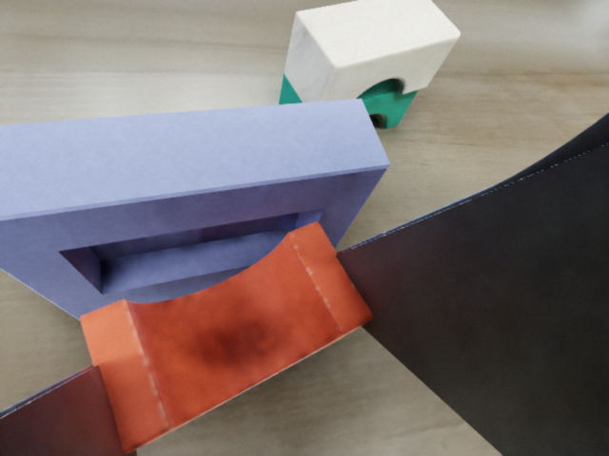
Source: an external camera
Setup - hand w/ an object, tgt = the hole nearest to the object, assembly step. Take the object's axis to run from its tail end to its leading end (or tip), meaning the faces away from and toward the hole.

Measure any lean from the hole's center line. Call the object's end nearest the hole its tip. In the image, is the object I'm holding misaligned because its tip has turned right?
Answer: No
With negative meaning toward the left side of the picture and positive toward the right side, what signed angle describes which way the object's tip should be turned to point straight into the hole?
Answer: +12°
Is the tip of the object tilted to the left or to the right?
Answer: The tip is tilted to the left.
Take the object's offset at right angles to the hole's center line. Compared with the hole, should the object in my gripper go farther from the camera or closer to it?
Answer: It should go farther from the camera.
